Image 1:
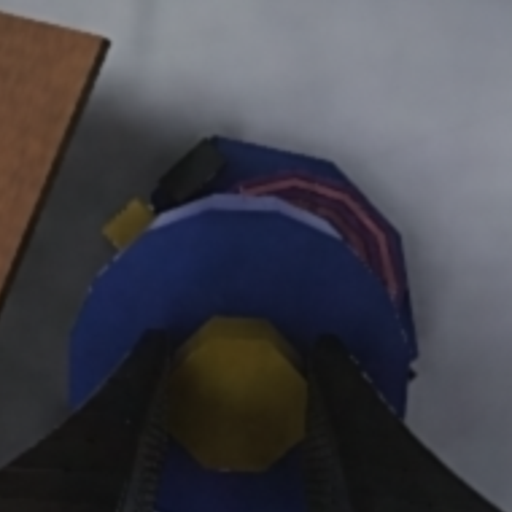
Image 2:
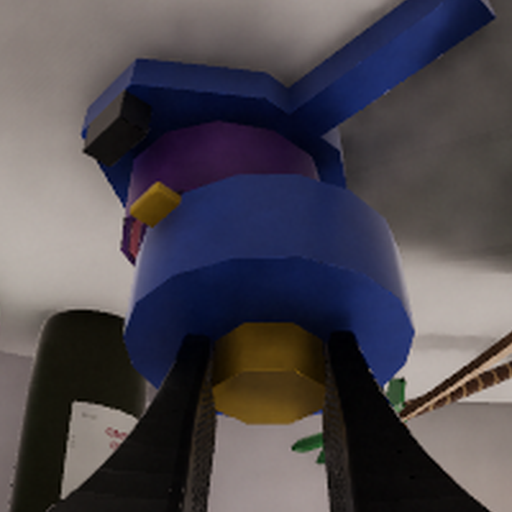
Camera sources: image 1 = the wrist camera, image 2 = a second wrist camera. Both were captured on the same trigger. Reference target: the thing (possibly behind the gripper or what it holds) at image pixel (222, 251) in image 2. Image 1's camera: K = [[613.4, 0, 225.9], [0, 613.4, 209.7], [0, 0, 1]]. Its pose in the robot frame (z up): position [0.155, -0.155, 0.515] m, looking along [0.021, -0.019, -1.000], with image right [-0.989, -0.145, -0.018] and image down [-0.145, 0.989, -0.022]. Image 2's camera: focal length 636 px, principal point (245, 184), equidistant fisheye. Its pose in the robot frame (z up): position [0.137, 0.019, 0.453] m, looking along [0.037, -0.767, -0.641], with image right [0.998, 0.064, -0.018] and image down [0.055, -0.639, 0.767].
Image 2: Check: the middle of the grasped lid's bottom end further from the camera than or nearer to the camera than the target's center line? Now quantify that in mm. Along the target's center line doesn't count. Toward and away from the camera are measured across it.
Nearer, 12.9 mm
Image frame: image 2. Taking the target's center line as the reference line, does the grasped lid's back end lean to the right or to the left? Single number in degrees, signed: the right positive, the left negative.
0
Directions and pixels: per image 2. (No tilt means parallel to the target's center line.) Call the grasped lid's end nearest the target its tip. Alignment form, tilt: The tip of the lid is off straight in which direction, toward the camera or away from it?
The tip is off straight by 9° away from the camera.
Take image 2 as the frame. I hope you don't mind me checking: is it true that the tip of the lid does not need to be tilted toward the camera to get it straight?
No
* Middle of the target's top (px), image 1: (291, 282)
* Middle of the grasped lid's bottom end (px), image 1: (238, 335)
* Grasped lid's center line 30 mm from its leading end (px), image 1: (237, 385)
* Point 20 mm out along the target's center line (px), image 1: (298, 290)
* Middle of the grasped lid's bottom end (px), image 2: (268, 272)
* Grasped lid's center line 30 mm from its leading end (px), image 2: (269, 365)
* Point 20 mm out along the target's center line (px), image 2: (219, 309)
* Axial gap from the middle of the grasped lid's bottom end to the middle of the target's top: 15.3 mm
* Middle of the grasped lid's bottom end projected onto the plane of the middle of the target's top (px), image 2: (268, 227)
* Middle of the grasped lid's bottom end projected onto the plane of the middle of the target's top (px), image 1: (238, 324)
